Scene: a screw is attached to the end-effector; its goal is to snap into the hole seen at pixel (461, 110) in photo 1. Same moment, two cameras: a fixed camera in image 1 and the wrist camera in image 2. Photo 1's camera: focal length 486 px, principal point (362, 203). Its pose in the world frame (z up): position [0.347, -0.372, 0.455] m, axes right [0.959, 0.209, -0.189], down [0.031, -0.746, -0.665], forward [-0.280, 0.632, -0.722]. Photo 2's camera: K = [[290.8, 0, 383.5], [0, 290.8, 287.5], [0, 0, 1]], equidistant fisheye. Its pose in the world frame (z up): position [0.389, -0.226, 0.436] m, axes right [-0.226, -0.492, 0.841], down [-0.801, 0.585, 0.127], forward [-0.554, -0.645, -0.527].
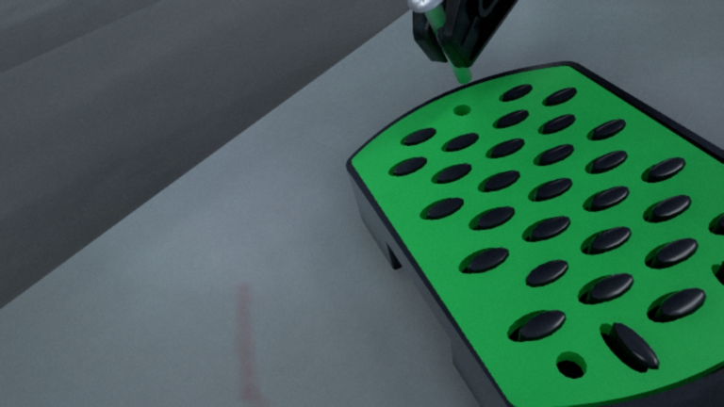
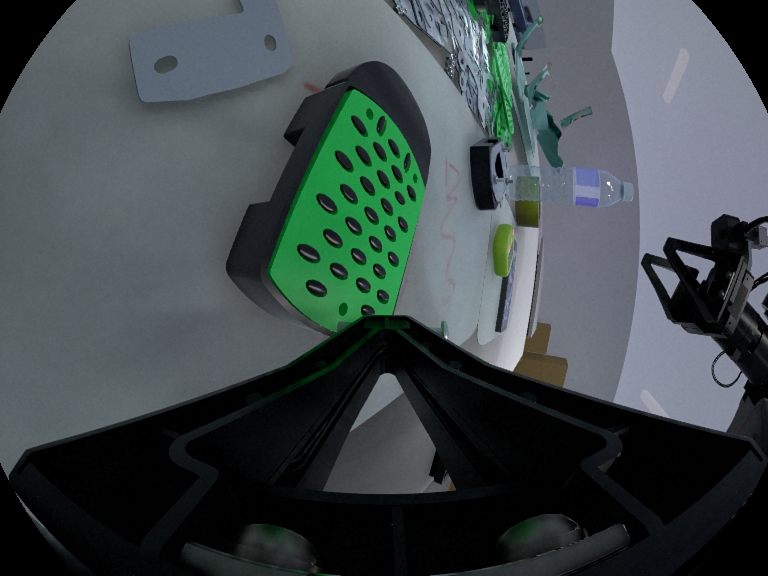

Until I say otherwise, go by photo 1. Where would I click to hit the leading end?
(464, 77)

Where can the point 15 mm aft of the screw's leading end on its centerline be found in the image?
(447, 40)

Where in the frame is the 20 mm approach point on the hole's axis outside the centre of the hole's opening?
(458, 35)

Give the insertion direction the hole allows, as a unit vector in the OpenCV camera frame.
[0.19, 0.67, 0.72]

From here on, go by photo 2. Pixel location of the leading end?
(338, 327)

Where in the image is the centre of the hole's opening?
(343, 309)

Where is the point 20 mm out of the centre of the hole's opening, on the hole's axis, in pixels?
(399, 321)

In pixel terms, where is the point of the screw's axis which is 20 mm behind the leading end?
(408, 332)

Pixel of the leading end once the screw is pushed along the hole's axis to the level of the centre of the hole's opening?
(328, 324)

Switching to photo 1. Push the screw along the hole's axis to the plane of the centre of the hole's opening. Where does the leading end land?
(465, 91)

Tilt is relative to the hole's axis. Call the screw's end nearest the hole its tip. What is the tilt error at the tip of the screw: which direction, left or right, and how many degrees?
Right, 13°

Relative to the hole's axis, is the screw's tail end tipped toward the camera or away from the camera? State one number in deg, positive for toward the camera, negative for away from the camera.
21

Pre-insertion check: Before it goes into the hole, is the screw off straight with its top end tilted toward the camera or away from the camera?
Its top end is tilted 21° toward the camera.

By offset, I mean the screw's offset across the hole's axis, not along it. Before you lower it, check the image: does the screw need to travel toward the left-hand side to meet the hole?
Yes

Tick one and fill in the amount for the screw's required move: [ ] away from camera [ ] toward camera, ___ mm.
Toward camera, 8 mm

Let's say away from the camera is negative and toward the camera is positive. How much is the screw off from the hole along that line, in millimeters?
-8 mm

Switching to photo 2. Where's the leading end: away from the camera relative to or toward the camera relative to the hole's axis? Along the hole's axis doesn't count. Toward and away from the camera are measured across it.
toward

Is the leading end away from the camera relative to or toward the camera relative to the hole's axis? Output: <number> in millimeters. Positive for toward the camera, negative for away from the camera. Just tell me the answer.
5
